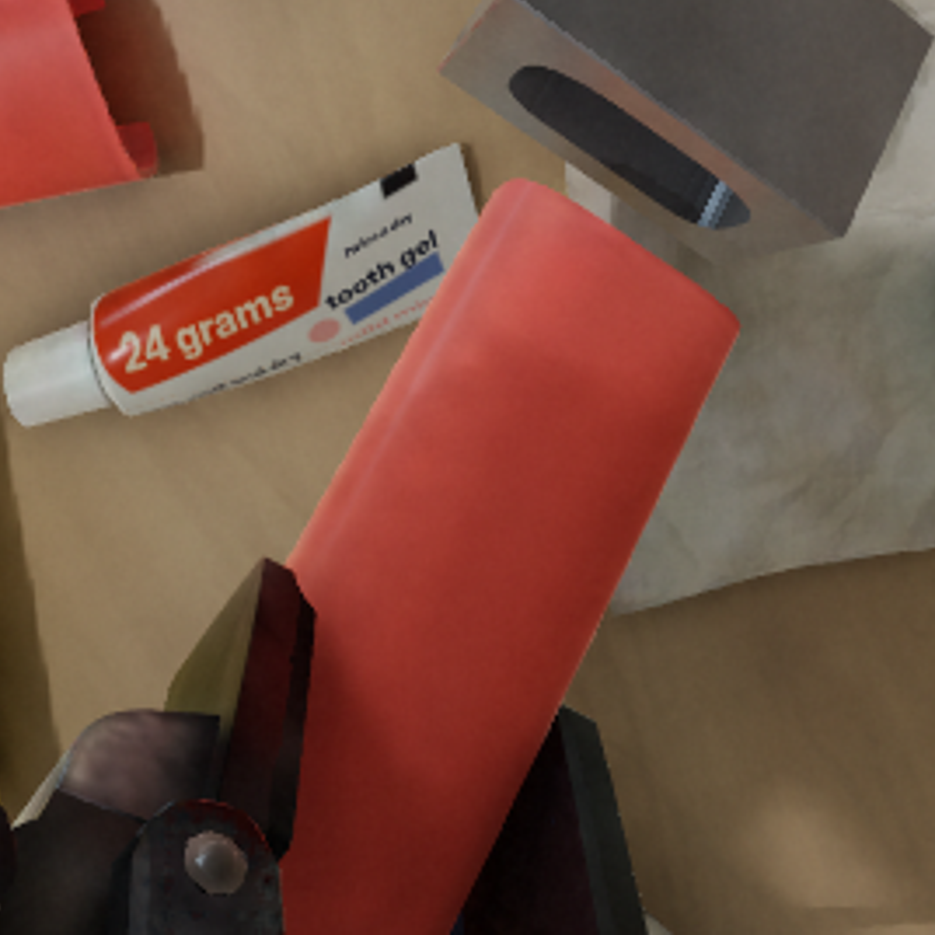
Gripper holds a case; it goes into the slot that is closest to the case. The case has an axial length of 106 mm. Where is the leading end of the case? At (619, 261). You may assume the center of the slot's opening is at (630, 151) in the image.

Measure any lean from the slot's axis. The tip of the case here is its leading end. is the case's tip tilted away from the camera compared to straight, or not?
yes

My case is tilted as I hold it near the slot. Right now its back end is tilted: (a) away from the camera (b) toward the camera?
b

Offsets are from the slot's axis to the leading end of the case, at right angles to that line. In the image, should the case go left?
Yes

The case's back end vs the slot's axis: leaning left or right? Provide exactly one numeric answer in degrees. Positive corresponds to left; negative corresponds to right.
-0.2
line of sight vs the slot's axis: 65.6°
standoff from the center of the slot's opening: 17.3 mm
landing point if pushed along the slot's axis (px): (669, 167)
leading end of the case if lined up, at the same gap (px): (580, 244)
